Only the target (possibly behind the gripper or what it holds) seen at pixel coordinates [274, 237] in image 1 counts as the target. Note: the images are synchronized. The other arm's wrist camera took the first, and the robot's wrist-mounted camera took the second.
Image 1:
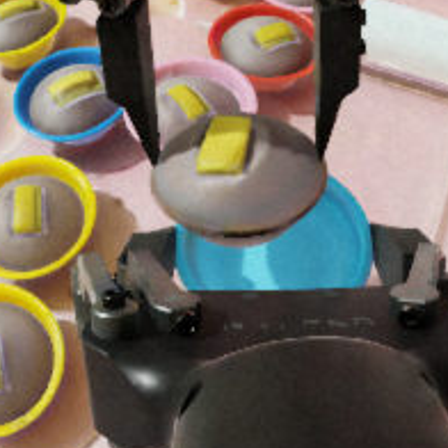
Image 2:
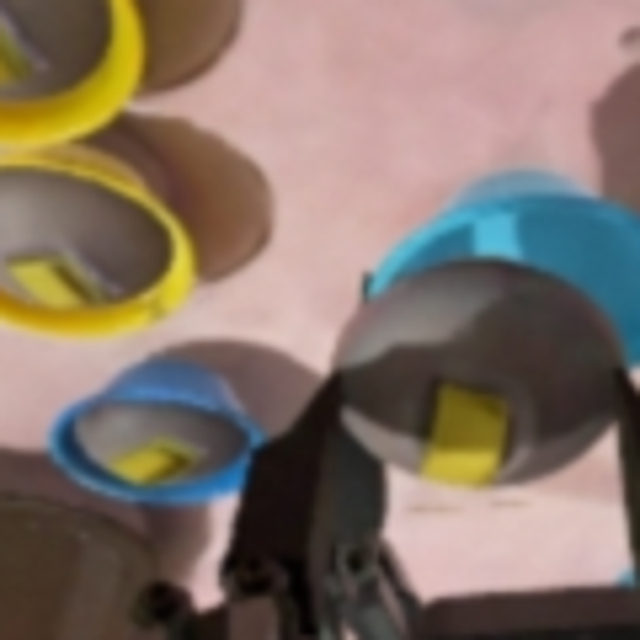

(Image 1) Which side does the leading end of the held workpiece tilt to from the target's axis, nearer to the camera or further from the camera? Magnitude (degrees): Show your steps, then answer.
Leading end at (242, 207)
30 mm back along its center line: (237, 144)
If it were straight, that would be at (242, 158)
The difference has a component of 15.2 px further from the camera
At about 2.35 px/mm, that's 15.2 / 2.35 = 6.5 mm
Its back end leans asin(6.5 / 30) = 13° that way, so its leading end points nearer to the camera
Final answer: nearer, 13°
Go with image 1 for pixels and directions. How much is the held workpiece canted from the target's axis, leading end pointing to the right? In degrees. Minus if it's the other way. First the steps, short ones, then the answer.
Leading end at (242, 207)
30 mm back along its center line: (237, 144)
If it were straight, that would be at (242, 158)
The difference has a component of 6.2 px to the left
At about 3.0 px/mm, that's 6.2 / 3.0 = 2.1 mm
Its back end leans asin(2.1 / 30) = 4° that way, so its leading end points to the right
Final answer: 4
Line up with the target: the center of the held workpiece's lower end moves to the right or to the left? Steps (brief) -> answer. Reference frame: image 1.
Leading end at (242, 207), target at (274, 237)
Gap along the axis ≈ 9.3 mm
Pushed straight in, it lands at (242, 221)
Its miss has a component of 32.2 px to the left
Scale that way ≈ 2.64 px/mm
Offset = 32.2 / 2.64 = 12.2 mm
Final answer: right
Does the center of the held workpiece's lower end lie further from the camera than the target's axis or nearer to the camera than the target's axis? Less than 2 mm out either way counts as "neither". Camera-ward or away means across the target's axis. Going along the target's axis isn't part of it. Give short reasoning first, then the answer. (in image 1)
Image 1: leading end at (242, 207), target at (274, 237)
Image 2: leading end at (482, 328), target at (529, 314)
Let g be the gap along the axis, d the offset away from image 1's camera, and s the offset to the right in image 1
s ≈ -12.2 mm
In image 1 it looks 10.2 mm out along the axis: 0.5 g + 0.86 d + 0.05 s = 10.2
In image 2 it looks 1.9 mm out along the axis: 0.78 g - 0.61 d + 0.1 s = 1.9
Solving: g = 9.5 mm, d = 7.0 mm
Final answer: further
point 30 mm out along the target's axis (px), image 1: (277, 193)
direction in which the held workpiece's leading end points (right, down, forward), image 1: [0.02, 0.83, 0.55]
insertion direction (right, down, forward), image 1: [-0.04, 0.69, 0.72]
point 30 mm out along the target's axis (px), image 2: (541, 421)
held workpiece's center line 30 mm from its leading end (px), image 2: (482, 422)
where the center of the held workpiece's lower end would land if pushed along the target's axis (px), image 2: (479, 296)
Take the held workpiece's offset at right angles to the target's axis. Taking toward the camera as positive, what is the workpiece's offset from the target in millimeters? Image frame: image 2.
8.5 mm
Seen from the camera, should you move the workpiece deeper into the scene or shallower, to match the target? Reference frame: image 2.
Deeper
